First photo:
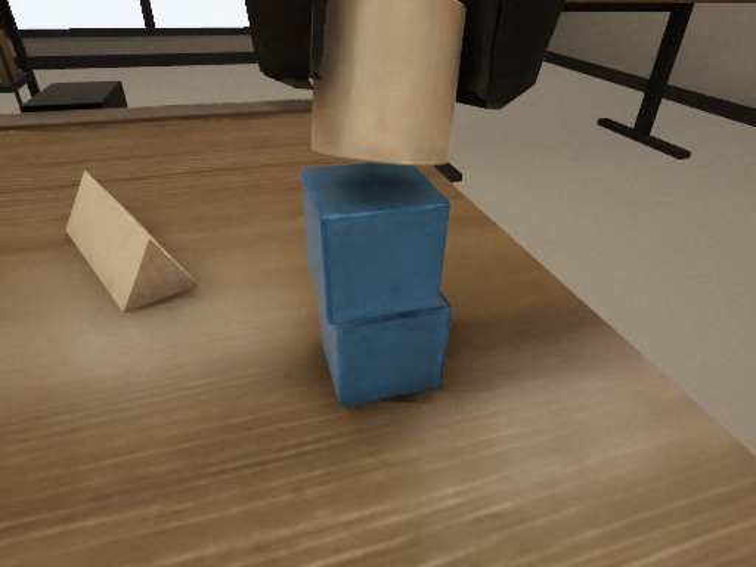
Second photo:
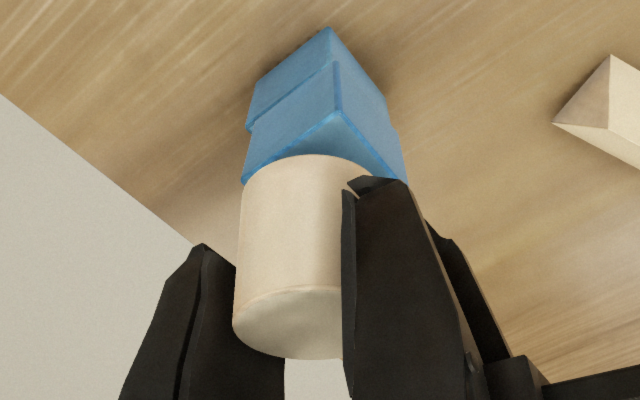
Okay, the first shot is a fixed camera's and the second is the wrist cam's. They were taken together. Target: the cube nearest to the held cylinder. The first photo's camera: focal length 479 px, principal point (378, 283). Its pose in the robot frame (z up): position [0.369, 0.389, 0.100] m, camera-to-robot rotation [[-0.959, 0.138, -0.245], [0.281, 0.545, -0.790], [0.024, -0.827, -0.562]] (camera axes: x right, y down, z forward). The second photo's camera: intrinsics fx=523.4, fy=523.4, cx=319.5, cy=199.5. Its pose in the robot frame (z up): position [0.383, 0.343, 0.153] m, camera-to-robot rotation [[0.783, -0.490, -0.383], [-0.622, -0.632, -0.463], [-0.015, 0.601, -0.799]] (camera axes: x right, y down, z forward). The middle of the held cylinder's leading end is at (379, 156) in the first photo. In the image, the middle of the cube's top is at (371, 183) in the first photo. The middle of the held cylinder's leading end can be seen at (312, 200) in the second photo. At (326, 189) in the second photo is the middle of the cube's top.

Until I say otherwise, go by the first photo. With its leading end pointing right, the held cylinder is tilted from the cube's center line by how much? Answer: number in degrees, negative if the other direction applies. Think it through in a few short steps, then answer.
Leading end at (379, 156)
20 mm back along its center line: (387, 54)
If it were straight, that would be at (382, 54)
The difference has a component of 5.6 px right
At about 5.1 px/mm, that's 5.6 / 5.1 = 1.1 mm
Its rear end leans asin(1.1 / 20) = 3° that way, so its leading end points left
Answer: -3
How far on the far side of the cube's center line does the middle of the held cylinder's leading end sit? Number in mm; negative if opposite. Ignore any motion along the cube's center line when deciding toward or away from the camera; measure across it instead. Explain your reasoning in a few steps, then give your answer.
The first photo: leading end at (379, 156), cube at (371, 183)
The second photo: leading end at (312, 200), cube at (326, 189)
Let g be the gap along the axis, d the offset away from the first photo's camera, and s the offset to the right in the first photo
s ≈ 1.8 mm
In the first photo it looks 5.8 mm out along the axis: 0.92 g + 0.38 d = 5.8
In the second photo it looks 2.5 mm out along the axis: 0.58 g + 0.75 d + 0.3 s = 2.5
Solving: g = 7.7 mm, d = -3.3 mm
Answer: -3.3
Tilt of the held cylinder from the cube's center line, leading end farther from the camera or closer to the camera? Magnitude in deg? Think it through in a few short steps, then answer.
If it were straight, the held cylinder would be seen about 71° from end-on
It's seen about 85° from end-on
Its rear end leans 85 - 71 = 14° farther from the camera, so its leading end points closer to the camera
Answer: Closer, 14°
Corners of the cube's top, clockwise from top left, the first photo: (298, 167), (410, 158), (454, 203), (320, 217)
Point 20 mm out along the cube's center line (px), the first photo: (372, 92)
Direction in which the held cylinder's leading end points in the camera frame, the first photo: [-0.08, 0.94, 0.34]
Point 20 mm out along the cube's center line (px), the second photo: (325, 249)
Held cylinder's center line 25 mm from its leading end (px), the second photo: (314, 308)
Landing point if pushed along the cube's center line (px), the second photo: (313, 180)
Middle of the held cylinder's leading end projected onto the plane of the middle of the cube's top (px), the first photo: (378, 189)
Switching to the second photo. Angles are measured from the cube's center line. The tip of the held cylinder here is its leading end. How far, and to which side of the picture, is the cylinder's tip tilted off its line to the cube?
3° to the left
